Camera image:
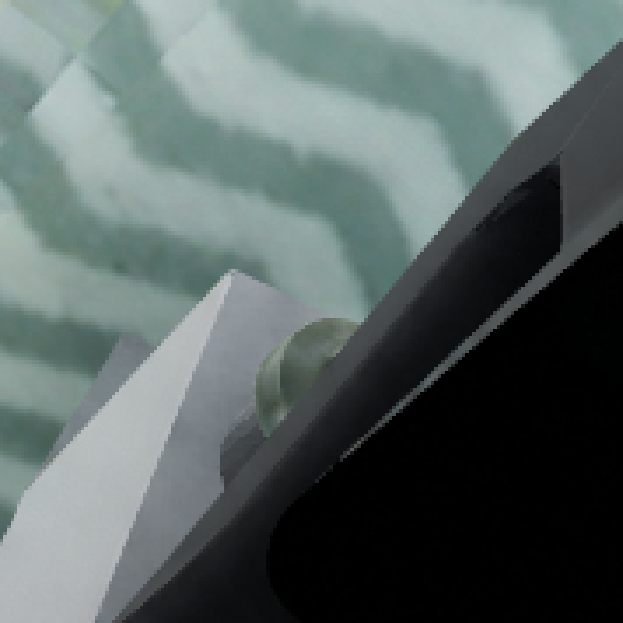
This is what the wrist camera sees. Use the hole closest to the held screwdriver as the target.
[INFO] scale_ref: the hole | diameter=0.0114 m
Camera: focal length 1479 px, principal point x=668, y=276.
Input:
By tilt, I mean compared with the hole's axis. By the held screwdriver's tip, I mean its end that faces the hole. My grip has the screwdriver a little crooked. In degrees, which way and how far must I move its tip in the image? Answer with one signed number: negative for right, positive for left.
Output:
-6°
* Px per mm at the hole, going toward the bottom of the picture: 13.5
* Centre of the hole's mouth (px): x=300, y=469
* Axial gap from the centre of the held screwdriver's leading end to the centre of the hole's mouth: 6.9 mm
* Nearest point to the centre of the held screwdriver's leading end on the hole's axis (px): x=341, y=438
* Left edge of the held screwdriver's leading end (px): x=247, y=388
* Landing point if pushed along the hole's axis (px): x=276, y=442
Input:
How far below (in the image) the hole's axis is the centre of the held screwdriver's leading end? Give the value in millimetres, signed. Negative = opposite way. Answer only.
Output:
-1.6
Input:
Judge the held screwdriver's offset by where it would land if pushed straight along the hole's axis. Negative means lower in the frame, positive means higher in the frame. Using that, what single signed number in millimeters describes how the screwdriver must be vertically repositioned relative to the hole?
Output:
-1.6 mm
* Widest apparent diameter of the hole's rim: 164 px
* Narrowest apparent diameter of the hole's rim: 148 px
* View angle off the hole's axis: 29 deg
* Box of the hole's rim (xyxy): [219, 392, 375, 550]
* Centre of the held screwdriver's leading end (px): x=317, y=409
